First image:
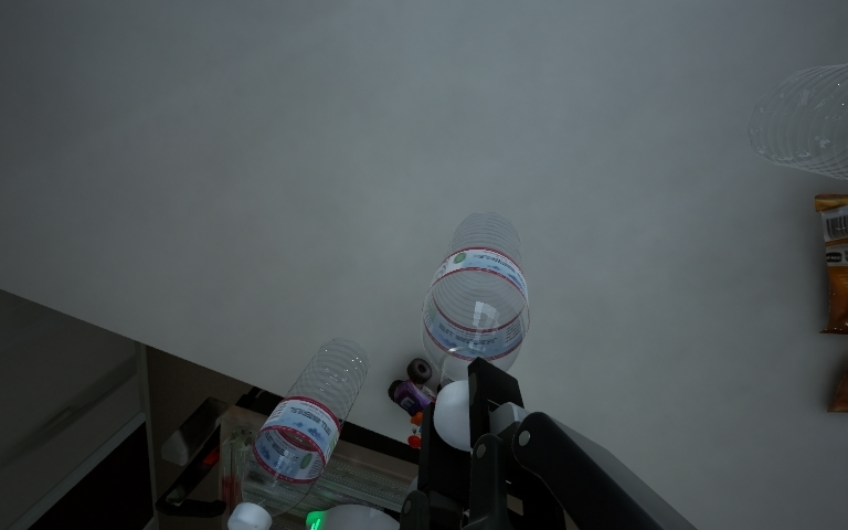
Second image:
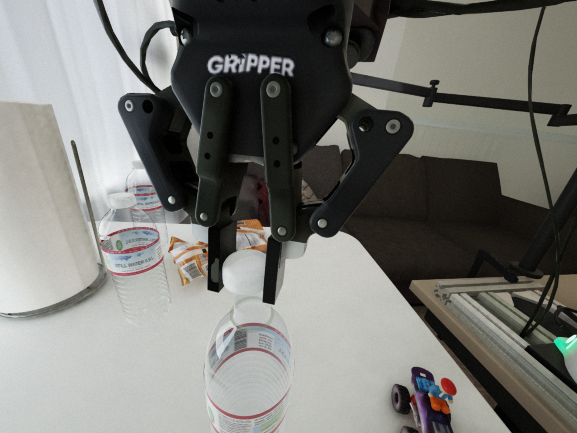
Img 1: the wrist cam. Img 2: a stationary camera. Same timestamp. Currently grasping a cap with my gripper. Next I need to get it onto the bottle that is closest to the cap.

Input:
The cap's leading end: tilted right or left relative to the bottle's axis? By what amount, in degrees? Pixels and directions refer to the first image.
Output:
Right, 1°

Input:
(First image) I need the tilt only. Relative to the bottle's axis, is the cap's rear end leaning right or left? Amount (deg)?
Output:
Left, 1°

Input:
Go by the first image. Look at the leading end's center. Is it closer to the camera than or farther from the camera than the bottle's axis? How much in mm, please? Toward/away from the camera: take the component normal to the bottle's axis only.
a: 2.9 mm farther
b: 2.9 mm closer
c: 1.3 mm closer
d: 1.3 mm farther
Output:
b

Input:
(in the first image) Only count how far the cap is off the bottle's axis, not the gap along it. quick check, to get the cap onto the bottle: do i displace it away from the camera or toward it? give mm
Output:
away from the camera, 2.9 mm

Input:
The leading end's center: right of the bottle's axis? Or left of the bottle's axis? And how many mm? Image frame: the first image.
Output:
Right, 3.4 mm

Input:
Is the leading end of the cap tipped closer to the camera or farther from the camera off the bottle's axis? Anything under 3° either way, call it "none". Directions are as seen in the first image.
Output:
none
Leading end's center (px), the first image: (469, 406)
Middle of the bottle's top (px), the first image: (464, 385)
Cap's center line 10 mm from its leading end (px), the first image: (467, 424)
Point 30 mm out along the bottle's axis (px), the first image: (457, 438)
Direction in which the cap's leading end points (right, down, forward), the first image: [0.20, -0.39, 0.90]
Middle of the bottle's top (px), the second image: (252, 300)
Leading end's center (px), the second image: (247, 277)
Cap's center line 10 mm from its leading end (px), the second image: (247, 264)
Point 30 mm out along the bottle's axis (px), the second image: (254, 259)
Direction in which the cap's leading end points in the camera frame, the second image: [-0.08, 0.91, 0.41]
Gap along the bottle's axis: 15.2 mm
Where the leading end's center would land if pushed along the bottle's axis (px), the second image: (247, 297)
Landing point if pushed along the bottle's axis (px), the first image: (472, 381)

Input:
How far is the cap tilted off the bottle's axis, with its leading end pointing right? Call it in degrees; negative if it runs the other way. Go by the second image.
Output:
+1
